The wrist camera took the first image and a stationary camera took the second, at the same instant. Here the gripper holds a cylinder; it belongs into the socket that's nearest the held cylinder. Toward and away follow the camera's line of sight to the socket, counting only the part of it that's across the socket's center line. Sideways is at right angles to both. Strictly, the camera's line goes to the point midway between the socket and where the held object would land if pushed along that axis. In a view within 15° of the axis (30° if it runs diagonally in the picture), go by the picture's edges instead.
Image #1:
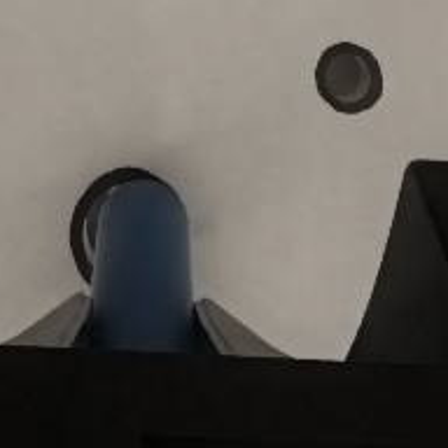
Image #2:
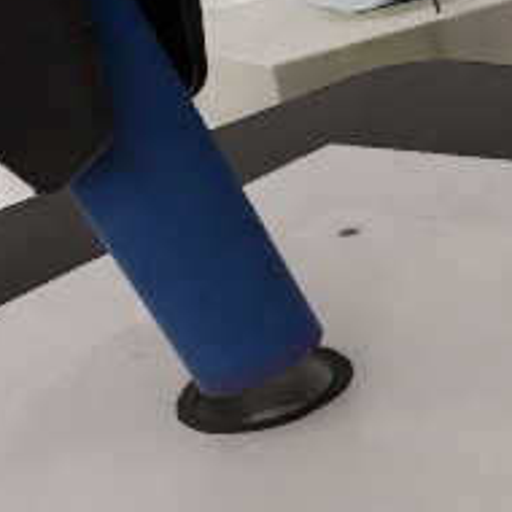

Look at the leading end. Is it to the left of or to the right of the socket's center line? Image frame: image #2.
Right
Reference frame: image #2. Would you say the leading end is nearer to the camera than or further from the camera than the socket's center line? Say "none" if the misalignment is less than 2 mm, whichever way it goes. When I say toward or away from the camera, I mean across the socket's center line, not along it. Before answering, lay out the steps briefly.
Image #2: leading end at (264, 362), socket at (264, 386)
Image #1: leading end at (143, 224), socket at (129, 235)
Let g be the gap along the axis, d the offset away from image #2's camera, and s the offset to the right in image #2
s ≈ 1.0 mm
In image #2 it looks 2.9 mm out along the axis: 0.89 g + 0.46 d = 2.9
In image #1 it looks 2.3 mm across the axis (right is positive): -0.77 d - 0.64 s = 2.3
Solving: g = 5.2 mm, d = -3.8 mm
Answer: Nearer
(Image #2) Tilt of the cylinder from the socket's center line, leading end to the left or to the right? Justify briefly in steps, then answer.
Leading end at (264, 362)
30 mm back along its center line: (123, 131)
If it were straight, that would be at (185, 120)
The difference has a component of 63.8 px to the left
At about 9.93 px/mm, that's 63.8 / 9.93 = 6.4 mm
Its rear end leans asin(6.4 / 30) = 12° that way, so its leading end points to the right
Answer: Right
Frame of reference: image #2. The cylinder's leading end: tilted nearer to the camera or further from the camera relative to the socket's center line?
Nearer
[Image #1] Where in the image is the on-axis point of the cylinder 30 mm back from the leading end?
(141, 333)
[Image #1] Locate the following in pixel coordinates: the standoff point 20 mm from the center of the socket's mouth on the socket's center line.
(126, 267)
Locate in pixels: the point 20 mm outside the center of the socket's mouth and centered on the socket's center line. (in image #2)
(215, 241)
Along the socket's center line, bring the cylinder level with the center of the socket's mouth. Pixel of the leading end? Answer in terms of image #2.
(276, 397)
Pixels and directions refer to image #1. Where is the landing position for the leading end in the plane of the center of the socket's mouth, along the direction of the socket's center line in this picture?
(143, 217)
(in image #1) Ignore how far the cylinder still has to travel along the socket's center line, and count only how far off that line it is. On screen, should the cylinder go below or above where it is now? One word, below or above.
below
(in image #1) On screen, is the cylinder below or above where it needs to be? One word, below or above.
above
